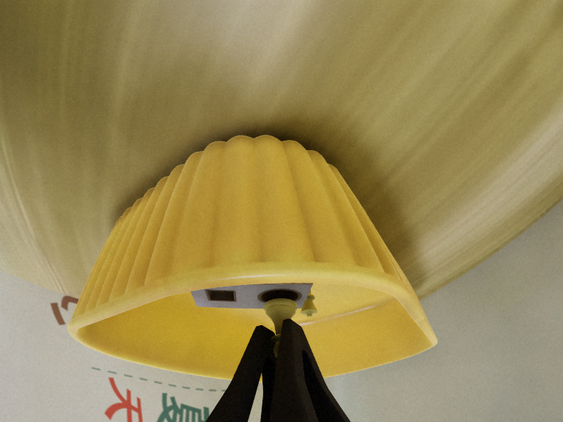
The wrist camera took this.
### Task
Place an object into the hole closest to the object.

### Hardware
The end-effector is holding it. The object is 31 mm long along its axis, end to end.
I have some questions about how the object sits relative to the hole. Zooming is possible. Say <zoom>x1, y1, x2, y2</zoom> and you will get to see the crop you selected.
<zoom>250, 250, 350, 350</zoom>
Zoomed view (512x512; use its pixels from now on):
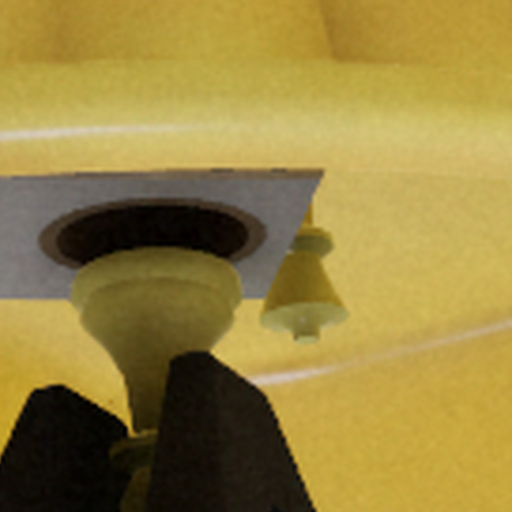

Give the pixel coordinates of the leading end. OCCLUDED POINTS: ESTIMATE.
[155, 283]

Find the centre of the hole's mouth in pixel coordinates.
[152, 240]

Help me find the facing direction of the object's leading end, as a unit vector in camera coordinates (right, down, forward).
[-0.05, -0.70, 0.72]

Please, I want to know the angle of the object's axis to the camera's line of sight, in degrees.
64

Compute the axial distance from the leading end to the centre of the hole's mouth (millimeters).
3

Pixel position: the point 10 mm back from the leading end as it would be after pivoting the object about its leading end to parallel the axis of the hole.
[160, 377]

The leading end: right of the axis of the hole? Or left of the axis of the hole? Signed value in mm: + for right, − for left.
0

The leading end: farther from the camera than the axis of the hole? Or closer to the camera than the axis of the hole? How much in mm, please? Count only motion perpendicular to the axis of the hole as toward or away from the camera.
4 mm farther

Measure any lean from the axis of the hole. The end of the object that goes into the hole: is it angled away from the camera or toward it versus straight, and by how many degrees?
Away from the camera, 6°

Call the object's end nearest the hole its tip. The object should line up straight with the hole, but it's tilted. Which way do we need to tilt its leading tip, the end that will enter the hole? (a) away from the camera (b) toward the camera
b
